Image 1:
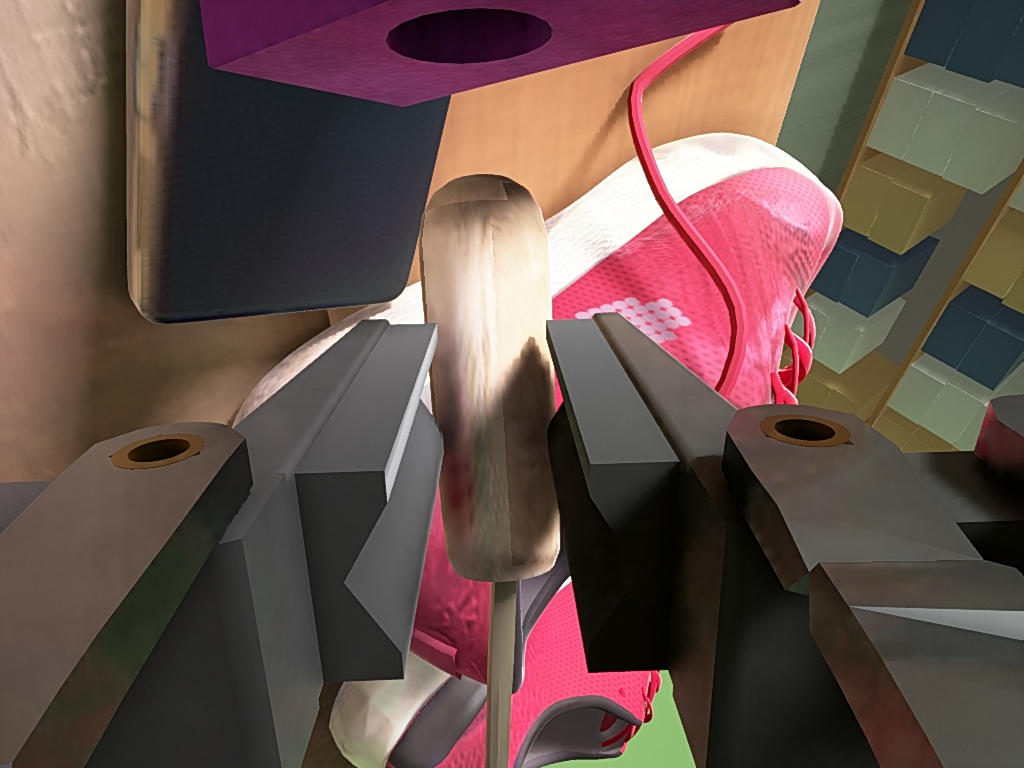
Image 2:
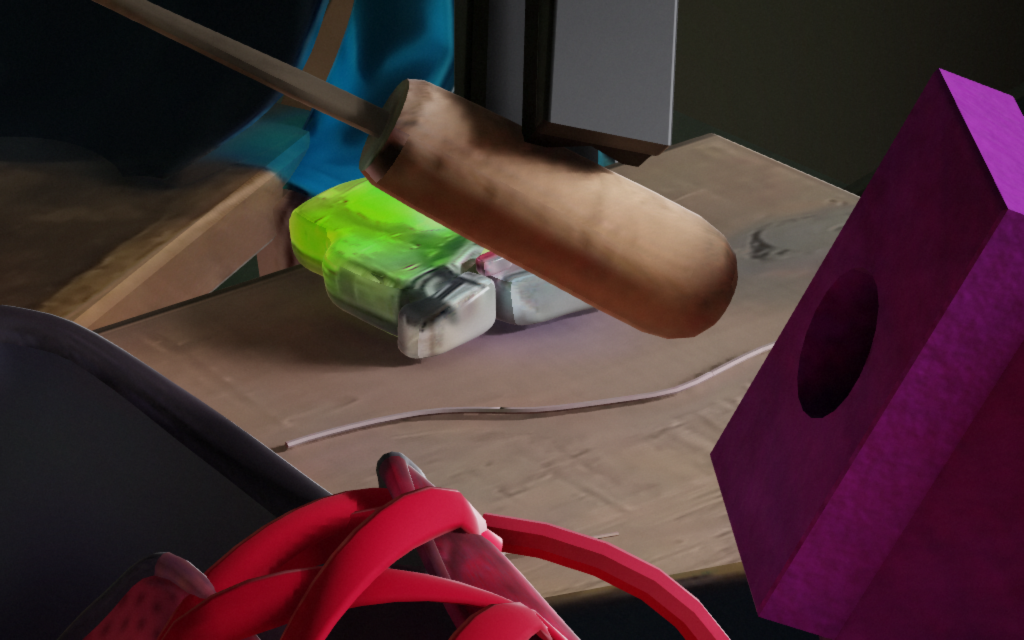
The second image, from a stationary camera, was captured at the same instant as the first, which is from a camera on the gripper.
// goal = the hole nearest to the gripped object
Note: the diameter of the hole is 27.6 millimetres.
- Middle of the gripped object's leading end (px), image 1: (479, 179)

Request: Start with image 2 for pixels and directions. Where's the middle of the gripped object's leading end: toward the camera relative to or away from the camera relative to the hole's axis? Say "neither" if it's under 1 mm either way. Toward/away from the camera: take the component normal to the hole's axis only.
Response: neither
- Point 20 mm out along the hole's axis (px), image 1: (478, 163)
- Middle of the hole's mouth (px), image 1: (469, 39)
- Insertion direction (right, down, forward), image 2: [0.90, 0.30, 0.32]

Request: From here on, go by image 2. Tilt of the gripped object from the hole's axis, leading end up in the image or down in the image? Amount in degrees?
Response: Down, 8 degrees
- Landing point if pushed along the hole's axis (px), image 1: (469, 38)
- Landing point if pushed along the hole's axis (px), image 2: (837, 340)

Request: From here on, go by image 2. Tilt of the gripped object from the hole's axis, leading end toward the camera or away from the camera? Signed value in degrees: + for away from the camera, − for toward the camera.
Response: -4

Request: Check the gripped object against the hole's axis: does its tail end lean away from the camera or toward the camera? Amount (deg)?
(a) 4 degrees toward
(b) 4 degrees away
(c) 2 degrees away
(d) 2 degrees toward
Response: b
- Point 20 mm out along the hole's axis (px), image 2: (737, 308)

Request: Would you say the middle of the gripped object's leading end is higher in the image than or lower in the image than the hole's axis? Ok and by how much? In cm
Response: Higher, 0.04 cm
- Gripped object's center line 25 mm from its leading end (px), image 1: (488, 324)
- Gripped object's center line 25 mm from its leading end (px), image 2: (600, 237)
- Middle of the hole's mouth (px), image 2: (837, 342)
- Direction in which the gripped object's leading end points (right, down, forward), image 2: [0.86, 0.44, 0.25]
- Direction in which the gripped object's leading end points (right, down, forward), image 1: [-0.06, -1.00, -0.03]
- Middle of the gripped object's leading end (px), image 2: (723, 301)
